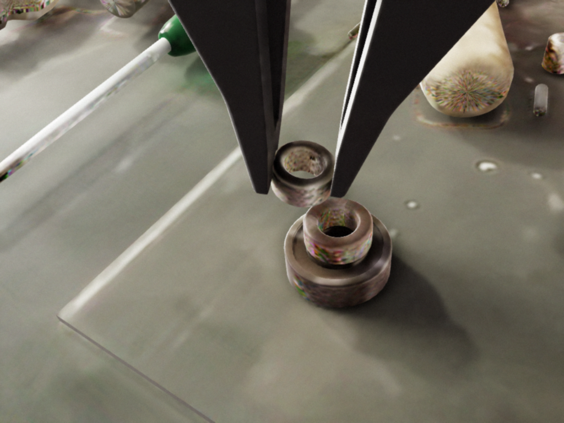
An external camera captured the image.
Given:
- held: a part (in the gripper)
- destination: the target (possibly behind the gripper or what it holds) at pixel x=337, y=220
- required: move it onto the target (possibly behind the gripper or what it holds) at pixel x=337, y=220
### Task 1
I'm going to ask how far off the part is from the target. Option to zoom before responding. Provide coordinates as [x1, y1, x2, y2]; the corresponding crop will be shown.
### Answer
[170, 120, 370, 320]
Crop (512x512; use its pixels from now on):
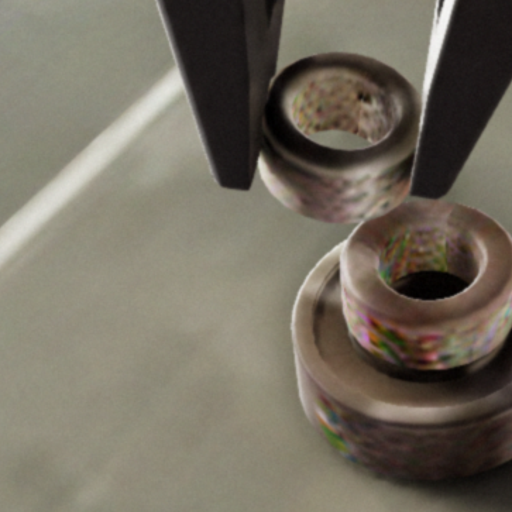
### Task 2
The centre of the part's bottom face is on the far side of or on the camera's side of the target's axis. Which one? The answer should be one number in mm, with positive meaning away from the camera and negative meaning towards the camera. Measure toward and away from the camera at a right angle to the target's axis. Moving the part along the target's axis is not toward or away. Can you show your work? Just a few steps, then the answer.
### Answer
Bottom at [336, 166], target at [428, 257]
Gap along the axis ≈ 12.7 mm
Pushed straight on, it lands at [343, 253]
Its miss has a component of 7.9 px away from the camera
Scale that way ≈ 6.84 px/mm
Offset = 7.9 / 6.84 = 1.2 mm
Final answer: 1.2
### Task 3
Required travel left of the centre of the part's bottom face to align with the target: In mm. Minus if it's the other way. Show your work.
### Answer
Bottom at [336, 166], target at [428, 257]
Gap along the axis ≈ 12.7 mm
Pushed straight on, it lands at [343, 253]
Its miss has a component of 84.6 px left
Scale that way ≈ 9.43 px/mm
Offset = 84.6 / 9.43 = 9.0 mm
Final answer: -9.0
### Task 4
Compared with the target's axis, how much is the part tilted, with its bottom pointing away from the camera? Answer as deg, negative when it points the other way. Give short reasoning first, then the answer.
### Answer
If it were straight, the part would be seen about 47° from end-on
It's seen about 41° from end-on
Its top leans 47 - 41 = 6° towards the camera, so its bottom points away from the camera
Final answer: 6
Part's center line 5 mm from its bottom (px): [340, 133]
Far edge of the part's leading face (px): [336, 108]
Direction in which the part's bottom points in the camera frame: [-0.05, 0.62, 0.78]
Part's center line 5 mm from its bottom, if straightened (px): [333, 129]
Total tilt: 10°
